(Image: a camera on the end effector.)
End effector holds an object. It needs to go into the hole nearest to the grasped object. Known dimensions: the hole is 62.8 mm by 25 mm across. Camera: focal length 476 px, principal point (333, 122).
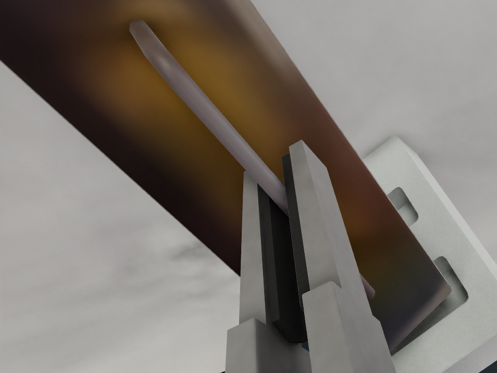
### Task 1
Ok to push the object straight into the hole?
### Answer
Not yet. Tilt the object's back end 17 degrees down in the image and 2 degrees toward the camera, pivoting on its leading end. Twist it 16 degrees clockwise, as seen from its back end. Shift the object 5 mm up in the image and 3 mm away from the camera. Then push it straight in.
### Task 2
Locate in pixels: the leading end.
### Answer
(395, 322)
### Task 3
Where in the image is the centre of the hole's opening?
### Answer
(405, 313)
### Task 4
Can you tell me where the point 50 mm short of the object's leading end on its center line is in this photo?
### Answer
(342, 261)
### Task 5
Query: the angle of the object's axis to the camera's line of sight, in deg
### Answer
37 degrees
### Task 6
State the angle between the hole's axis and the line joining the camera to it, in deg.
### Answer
31 degrees
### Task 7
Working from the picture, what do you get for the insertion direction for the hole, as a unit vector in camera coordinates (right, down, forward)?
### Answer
[0.59, 0.47, 0.66]
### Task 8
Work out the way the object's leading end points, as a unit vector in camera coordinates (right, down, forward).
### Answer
[0.49, 0.70, 0.51]
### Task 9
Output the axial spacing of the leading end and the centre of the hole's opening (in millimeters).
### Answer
11 mm
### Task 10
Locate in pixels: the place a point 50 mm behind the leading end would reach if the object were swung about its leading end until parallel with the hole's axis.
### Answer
(330, 297)
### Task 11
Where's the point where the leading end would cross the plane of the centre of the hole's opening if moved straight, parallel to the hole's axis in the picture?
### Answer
(407, 327)
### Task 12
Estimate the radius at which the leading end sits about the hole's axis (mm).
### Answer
6 mm
